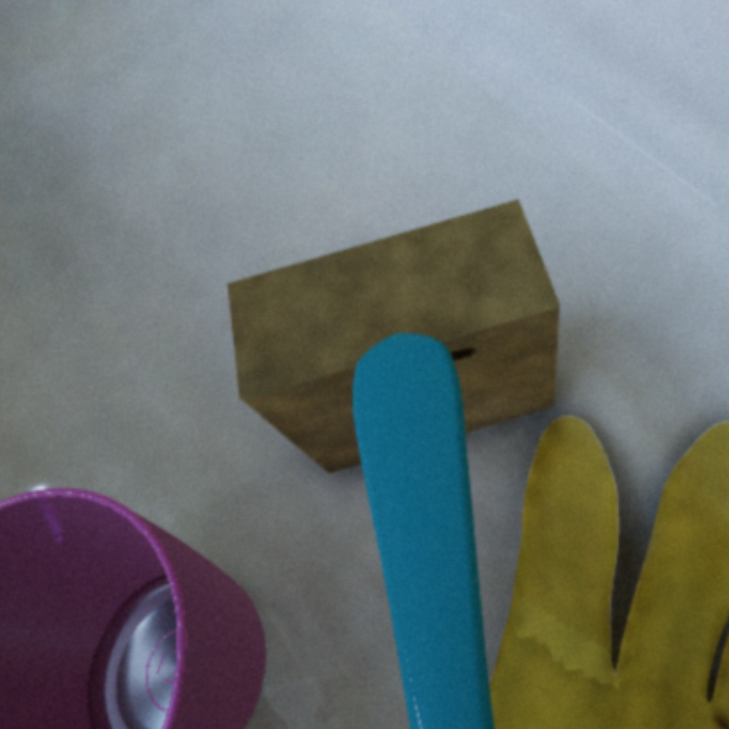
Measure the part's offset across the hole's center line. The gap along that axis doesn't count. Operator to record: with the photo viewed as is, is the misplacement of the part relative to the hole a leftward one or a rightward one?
Leftward
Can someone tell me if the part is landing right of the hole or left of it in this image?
It's landing left of it.
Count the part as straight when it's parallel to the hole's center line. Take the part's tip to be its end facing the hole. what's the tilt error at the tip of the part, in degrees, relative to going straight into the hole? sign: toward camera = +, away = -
-14°
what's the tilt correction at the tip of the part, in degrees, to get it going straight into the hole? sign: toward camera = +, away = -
+14°
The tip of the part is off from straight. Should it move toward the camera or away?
toward
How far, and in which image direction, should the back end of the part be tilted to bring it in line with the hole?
4° to the right
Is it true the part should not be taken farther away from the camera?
No
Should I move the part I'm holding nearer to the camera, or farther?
I should move it farther.
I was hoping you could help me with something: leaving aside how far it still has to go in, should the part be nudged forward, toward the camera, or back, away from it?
back
